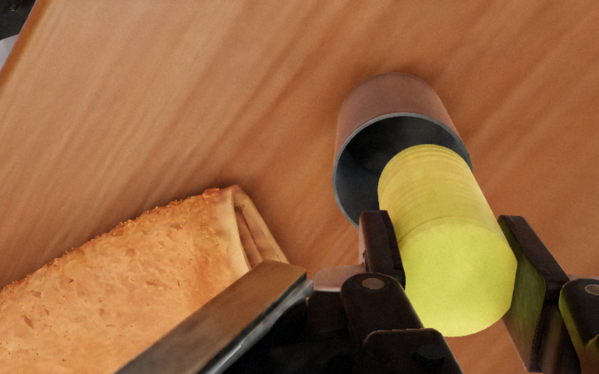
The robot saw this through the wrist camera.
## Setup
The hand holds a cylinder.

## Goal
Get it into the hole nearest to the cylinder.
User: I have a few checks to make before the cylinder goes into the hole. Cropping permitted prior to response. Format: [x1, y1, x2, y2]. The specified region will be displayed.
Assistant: [260, 30, 550, 320]
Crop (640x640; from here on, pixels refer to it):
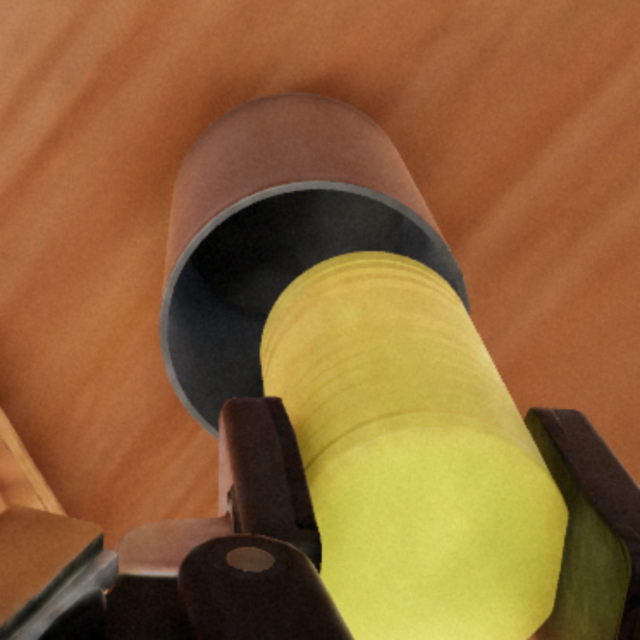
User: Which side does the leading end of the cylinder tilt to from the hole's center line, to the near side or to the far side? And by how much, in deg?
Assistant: Far side, 1°
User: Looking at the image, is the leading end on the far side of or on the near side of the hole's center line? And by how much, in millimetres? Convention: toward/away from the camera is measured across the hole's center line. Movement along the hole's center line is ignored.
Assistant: Far side, 4 mm
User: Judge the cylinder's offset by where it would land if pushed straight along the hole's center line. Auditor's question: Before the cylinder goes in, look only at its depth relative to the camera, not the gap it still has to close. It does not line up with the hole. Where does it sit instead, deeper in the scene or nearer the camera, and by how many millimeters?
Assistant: Deeper in the scene, 4 mm
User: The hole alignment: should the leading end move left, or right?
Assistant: Left
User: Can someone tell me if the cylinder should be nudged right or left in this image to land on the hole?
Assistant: It should be nudged left.
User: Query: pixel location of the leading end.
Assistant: (365, 350)
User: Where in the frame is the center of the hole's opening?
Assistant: (313, 330)
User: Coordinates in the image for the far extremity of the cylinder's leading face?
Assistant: (386, 443)
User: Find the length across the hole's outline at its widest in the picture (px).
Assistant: 295 px
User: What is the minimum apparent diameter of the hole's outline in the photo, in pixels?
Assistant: 271 px
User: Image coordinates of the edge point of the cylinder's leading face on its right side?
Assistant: (470, 326)
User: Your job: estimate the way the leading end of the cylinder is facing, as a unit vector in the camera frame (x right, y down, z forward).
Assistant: [0.07, -0.36, 0.93]
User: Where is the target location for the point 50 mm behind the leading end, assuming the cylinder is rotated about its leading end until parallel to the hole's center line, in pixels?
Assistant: (412, 519)
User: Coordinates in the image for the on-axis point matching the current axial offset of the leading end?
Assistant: (314, 334)
